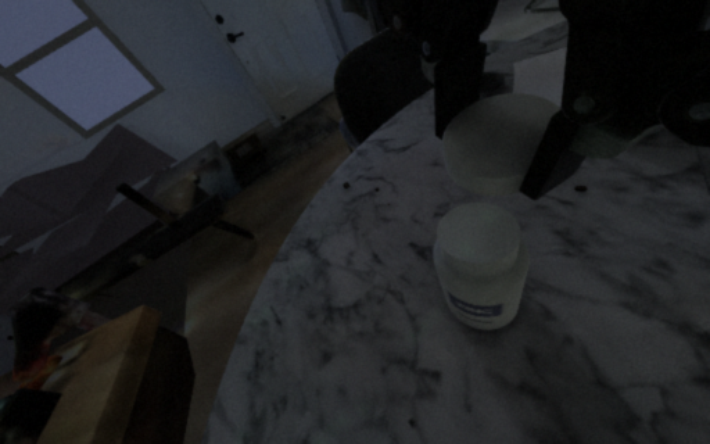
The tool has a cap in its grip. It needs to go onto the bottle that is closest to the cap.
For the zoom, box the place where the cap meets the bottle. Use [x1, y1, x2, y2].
[360, 60, 600, 300]
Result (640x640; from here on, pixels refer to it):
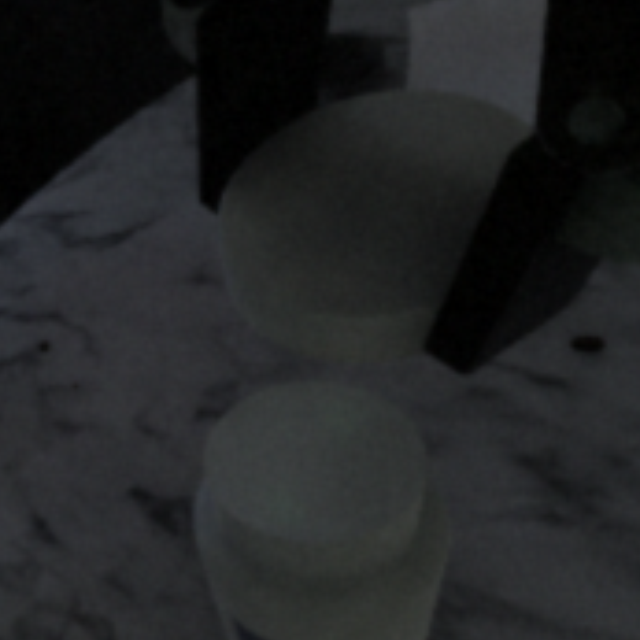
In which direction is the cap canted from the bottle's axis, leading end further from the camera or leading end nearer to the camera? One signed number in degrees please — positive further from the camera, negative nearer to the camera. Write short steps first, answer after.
If it were straight, the cap would be seen about 51° from end-on
It's seen about 38° from end-on
Its tail end leans 51 - 38 = 13° nearer to the camera, so its leading end points further from the camera
=> 13
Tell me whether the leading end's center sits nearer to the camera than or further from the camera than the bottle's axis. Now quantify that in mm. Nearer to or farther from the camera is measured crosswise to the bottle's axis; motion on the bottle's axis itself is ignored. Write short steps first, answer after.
Leading end at [364, 249], bottle at [307, 454]
Gap along the axis ≈ 34.1 mm
Pushed straight on, it lands at [361, 377]
Its miss has a component of 75.6 px further from the camera
Scale that way ≈ 3.73 px/mm
Offset = 75.6 / 3.73 = 20.3 mm
=> 20.3 mm further
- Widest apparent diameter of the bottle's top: 224 px
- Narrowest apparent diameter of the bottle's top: 162 px
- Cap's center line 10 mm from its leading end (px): [367, 209]
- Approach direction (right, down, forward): [0.38, 0.61, 0.70]
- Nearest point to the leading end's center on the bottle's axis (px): [299, 335]
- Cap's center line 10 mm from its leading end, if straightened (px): [366, 200]
